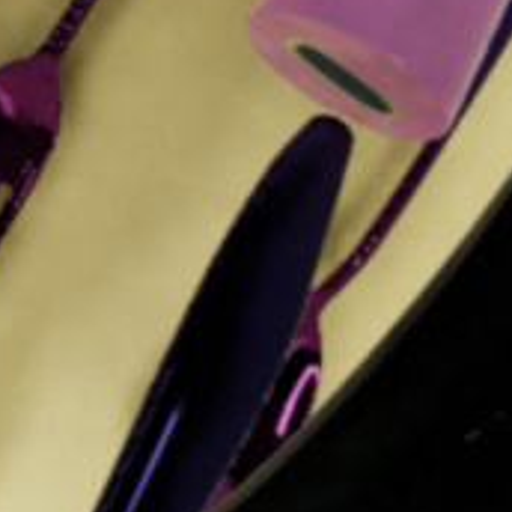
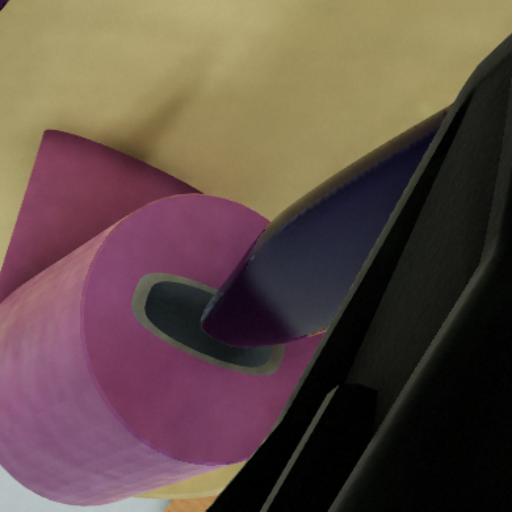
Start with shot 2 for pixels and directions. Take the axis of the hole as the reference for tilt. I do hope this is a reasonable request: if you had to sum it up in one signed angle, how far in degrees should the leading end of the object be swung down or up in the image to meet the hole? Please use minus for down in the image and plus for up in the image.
+3°

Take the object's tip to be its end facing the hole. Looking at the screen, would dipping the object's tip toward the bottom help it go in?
No

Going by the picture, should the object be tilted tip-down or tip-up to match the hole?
tip-up

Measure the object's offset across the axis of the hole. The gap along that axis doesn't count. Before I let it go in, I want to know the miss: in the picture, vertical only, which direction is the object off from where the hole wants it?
Down

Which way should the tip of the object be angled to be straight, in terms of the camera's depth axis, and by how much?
Toward the camera, 4°

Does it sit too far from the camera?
No.
